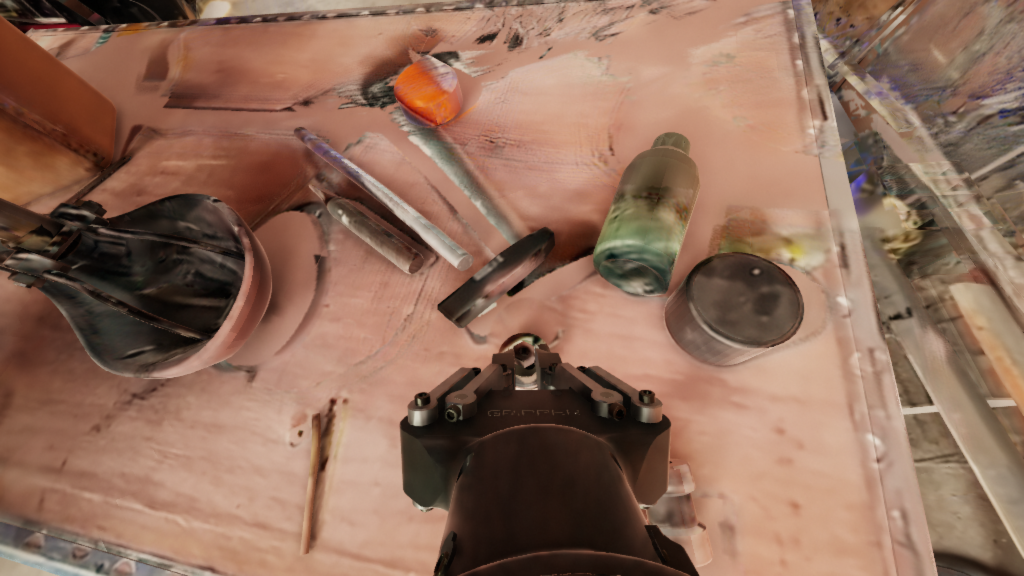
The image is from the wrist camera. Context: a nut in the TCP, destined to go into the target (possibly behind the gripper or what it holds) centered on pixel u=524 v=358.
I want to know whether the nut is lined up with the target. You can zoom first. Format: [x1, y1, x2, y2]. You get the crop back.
[470, 300, 570, 400]
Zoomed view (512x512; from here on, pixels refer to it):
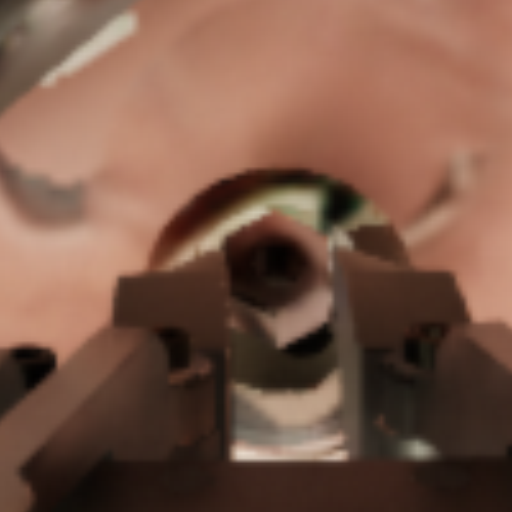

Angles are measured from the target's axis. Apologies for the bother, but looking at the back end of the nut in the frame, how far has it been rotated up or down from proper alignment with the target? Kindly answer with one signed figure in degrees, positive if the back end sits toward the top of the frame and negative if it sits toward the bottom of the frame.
+15°

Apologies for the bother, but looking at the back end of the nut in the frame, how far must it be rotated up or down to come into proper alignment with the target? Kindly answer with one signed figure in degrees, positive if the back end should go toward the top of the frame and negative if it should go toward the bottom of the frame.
-15°

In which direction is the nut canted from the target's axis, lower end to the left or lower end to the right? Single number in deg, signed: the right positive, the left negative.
-6
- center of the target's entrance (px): (277, 300)
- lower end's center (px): (275, 297)
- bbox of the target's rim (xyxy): [183, 208, 371, 395]
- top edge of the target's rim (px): (275, 208)
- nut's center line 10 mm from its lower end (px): (276, 260)
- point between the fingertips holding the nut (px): (274, 256)
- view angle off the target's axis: 13°
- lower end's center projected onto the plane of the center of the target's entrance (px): (276, 300)
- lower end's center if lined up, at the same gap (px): (275, 296)
